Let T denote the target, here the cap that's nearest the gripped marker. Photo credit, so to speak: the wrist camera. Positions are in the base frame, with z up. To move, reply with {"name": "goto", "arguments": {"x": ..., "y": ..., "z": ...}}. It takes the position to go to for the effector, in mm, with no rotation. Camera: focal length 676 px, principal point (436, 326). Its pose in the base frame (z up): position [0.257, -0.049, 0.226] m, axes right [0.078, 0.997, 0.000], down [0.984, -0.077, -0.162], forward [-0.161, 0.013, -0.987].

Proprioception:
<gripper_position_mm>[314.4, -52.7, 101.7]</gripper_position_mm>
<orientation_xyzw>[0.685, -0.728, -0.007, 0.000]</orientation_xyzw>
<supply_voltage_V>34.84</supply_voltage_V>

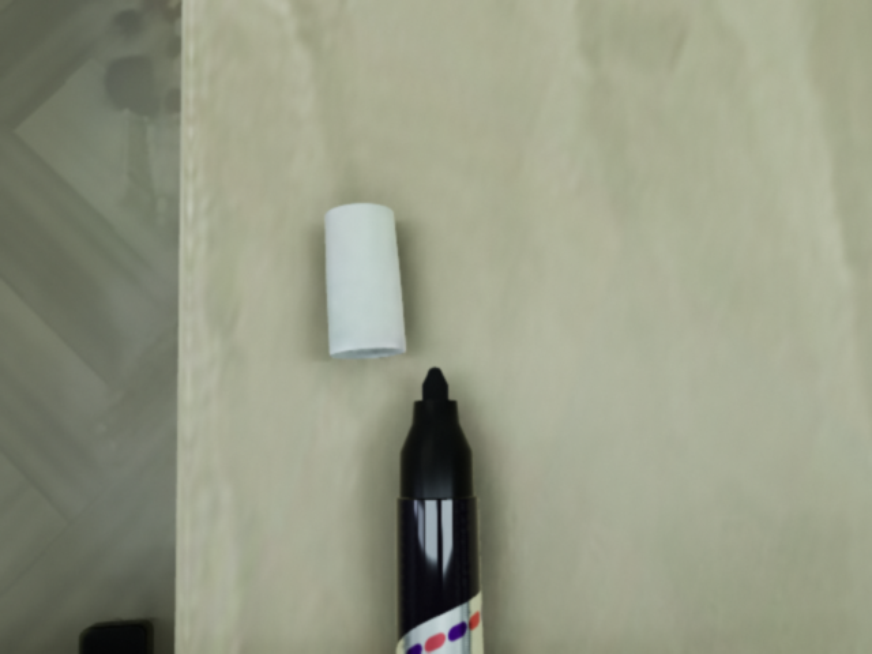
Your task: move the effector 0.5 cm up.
{"name": "goto", "arguments": {"x": 314.4, "y": -52.7, "z": 106.7}}
